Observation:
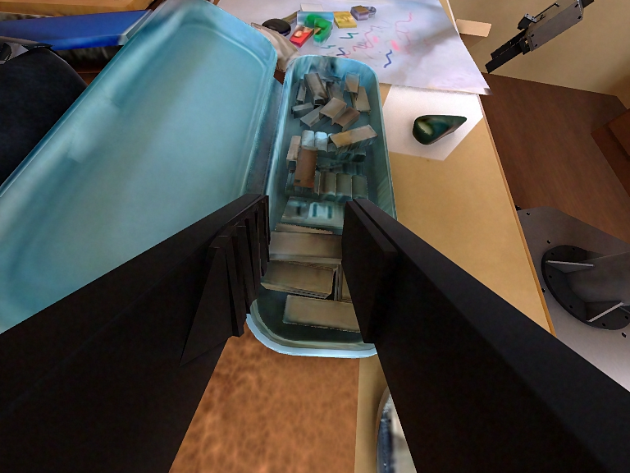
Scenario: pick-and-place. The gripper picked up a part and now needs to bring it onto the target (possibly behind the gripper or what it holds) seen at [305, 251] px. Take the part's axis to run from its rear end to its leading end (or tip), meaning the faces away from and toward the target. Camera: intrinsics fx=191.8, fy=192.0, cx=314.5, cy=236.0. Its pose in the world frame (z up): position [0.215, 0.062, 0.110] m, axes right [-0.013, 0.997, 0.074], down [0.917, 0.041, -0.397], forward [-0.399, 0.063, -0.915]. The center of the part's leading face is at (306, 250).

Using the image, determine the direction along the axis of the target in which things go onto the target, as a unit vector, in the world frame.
[0.00, 0.00, -1.00]
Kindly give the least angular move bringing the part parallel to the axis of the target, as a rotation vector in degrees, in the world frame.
[-1, 5, 0]
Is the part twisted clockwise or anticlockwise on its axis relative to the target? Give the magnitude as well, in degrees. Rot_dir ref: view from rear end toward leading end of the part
anticlockwise, 6 degrees
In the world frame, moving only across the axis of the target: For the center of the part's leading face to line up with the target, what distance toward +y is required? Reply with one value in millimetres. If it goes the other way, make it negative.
0
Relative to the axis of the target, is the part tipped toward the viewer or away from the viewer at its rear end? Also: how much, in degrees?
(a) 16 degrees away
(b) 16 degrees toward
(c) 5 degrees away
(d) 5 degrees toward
c
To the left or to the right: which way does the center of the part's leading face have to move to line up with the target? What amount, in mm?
0 mm
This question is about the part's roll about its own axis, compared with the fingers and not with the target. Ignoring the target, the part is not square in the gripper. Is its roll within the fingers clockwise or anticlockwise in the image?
Clockwise
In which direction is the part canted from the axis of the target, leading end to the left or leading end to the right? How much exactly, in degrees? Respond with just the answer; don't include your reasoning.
right, 1 degree
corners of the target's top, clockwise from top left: (273, 234), (340, 246), (338, 269), (267, 257)
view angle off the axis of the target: 19 degrees
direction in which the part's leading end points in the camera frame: [-0.06, 0.48, 0.87]
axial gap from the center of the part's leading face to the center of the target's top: 1 mm
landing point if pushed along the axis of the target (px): (306, 251)
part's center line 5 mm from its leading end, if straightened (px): (306, 246)
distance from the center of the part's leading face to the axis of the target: 1 mm
